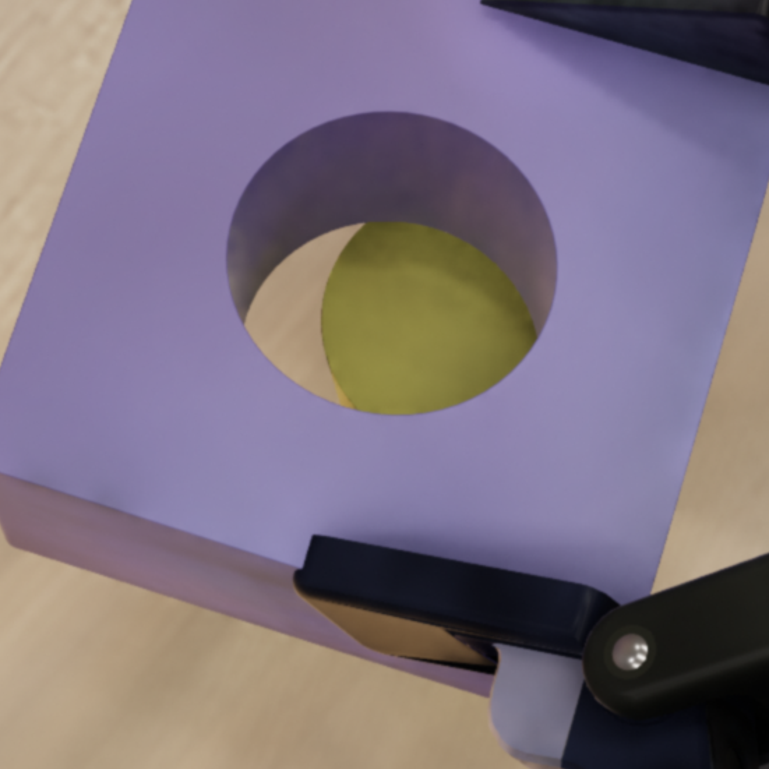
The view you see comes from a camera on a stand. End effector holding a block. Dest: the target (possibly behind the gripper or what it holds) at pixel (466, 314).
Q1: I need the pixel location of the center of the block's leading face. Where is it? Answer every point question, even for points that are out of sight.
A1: (389,360)
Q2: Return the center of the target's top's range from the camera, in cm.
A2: 41.3 cm
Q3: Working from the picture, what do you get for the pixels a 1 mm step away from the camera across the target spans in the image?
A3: 7.2
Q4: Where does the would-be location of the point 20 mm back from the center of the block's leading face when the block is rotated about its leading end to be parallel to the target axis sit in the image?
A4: (383,305)
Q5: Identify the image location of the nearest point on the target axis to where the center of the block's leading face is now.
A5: (465,270)
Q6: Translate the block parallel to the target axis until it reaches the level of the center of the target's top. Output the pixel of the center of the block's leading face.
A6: (393,401)
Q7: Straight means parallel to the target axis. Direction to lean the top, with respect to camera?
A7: Away from the camera.
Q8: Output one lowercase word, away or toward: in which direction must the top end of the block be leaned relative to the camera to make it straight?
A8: away
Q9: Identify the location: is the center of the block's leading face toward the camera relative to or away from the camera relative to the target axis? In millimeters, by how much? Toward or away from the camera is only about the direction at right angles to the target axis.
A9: 11.2 mm toward
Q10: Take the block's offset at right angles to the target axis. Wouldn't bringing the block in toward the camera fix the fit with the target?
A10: No
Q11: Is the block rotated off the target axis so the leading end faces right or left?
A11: left
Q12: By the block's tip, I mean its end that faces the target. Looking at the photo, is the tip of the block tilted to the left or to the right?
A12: To the left.
